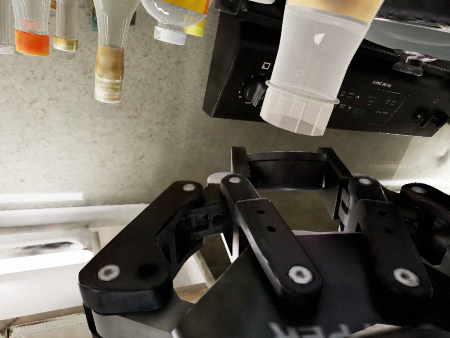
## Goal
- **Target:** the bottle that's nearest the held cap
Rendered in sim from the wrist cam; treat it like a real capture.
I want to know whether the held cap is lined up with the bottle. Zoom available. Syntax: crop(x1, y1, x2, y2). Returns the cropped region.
crop(210, 80, 350, 220)
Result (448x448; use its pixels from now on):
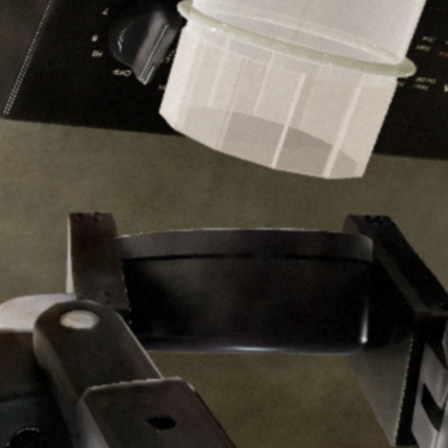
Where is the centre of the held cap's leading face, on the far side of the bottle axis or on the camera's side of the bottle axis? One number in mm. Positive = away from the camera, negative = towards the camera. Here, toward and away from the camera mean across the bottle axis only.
-14.6
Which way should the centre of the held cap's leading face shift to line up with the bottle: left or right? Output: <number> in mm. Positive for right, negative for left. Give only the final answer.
-1.3
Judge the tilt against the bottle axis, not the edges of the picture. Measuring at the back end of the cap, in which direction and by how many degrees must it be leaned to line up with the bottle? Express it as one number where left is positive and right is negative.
+18°
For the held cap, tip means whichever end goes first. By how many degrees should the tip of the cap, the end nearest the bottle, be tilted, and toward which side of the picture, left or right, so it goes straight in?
18° to the right
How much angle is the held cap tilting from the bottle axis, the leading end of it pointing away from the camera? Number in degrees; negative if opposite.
24
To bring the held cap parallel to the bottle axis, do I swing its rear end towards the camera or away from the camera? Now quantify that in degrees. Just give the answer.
away, 24 degrees
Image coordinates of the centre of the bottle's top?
[262, 138]
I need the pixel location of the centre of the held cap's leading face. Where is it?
[236, 240]
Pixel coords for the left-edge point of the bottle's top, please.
[161, 108]
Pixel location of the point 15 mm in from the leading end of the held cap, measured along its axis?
[237, 334]
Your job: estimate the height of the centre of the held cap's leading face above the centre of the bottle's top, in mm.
13.6 mm
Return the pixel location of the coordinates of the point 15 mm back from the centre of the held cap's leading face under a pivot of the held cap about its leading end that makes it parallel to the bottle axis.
[209, 322]
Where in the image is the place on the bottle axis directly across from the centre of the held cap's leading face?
[237, 212]
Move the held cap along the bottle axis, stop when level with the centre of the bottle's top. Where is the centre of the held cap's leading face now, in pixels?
[263, 160]
